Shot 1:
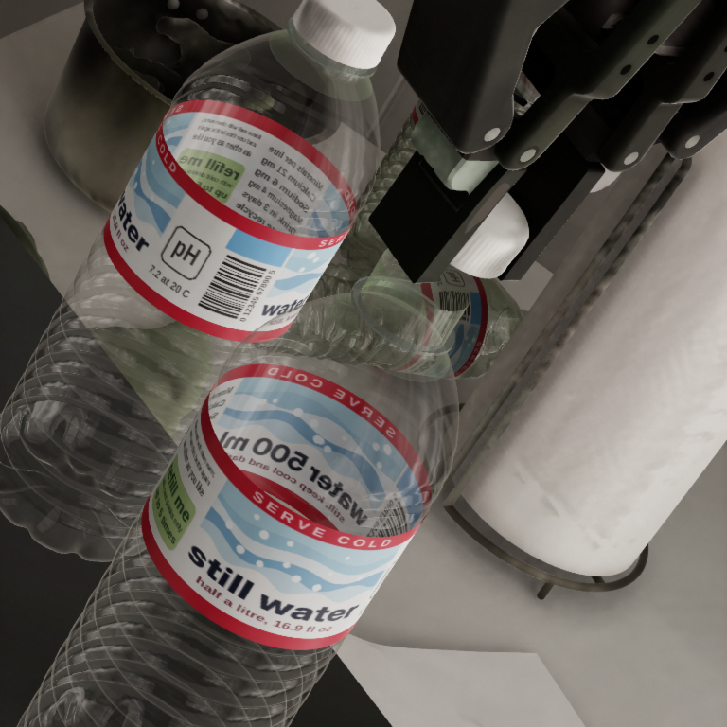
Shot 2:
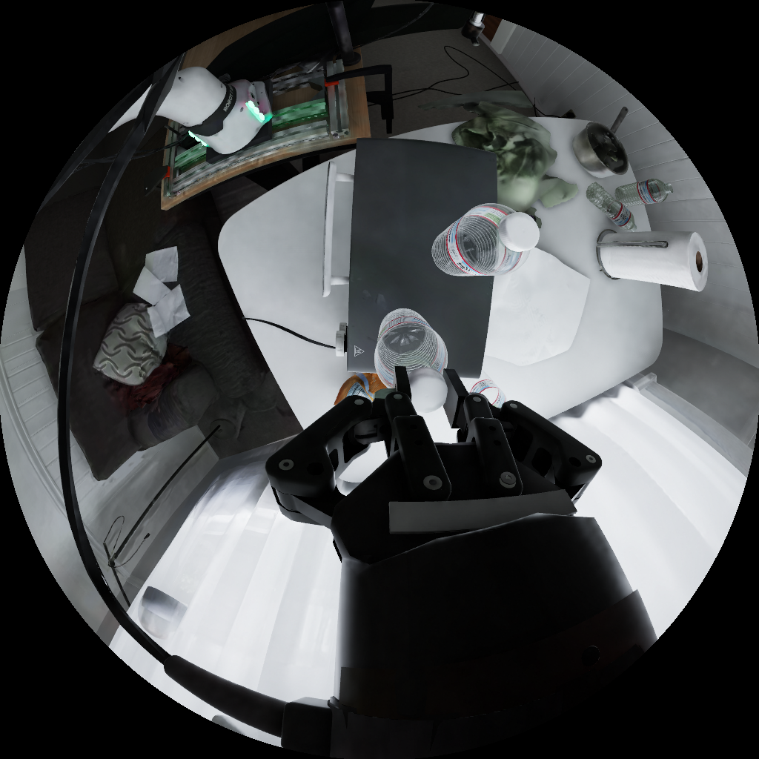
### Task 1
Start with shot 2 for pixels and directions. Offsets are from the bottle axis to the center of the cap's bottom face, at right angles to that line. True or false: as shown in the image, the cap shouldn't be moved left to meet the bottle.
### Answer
False

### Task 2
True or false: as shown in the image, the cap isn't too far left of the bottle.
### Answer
True

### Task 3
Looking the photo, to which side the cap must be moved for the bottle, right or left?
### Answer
Left

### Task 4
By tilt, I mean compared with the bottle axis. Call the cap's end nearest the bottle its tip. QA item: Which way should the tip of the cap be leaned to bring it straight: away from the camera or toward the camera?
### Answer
The tip should be leaned 7° away from the camera.

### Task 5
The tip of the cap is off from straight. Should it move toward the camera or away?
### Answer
away
